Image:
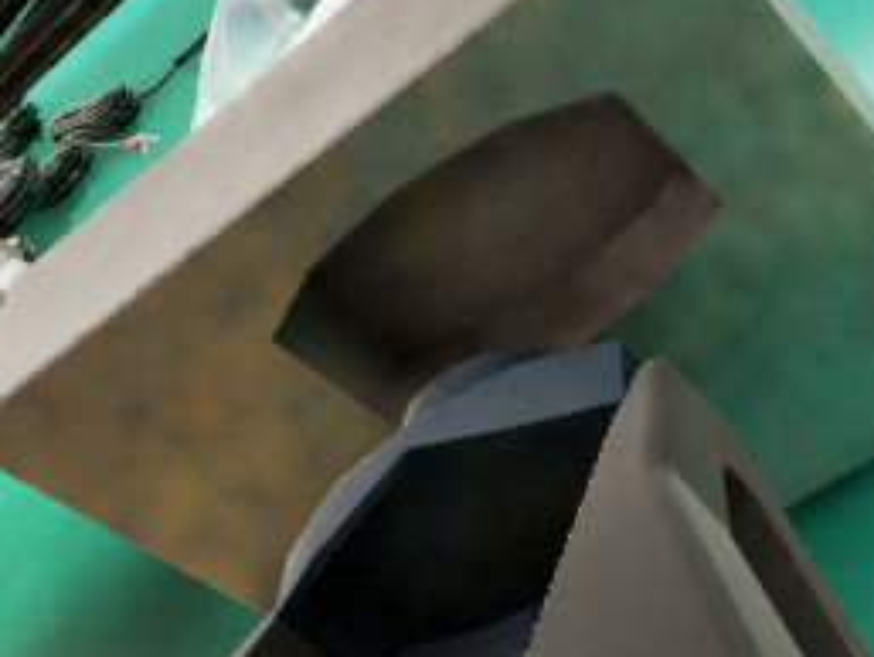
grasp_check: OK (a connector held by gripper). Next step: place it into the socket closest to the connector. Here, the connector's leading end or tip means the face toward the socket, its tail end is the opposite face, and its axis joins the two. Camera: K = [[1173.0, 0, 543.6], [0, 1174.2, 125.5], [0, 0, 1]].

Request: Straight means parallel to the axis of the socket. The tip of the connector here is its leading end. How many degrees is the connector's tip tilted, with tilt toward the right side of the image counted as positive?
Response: 5°

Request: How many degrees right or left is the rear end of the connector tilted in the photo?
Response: 5° left.

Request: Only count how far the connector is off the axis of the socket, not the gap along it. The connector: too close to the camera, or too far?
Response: Too far

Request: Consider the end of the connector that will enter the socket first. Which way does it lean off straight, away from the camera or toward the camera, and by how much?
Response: Away from the camera, 7°

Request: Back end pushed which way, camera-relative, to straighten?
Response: Away from the camera.

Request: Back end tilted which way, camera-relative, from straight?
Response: Toward the camera.
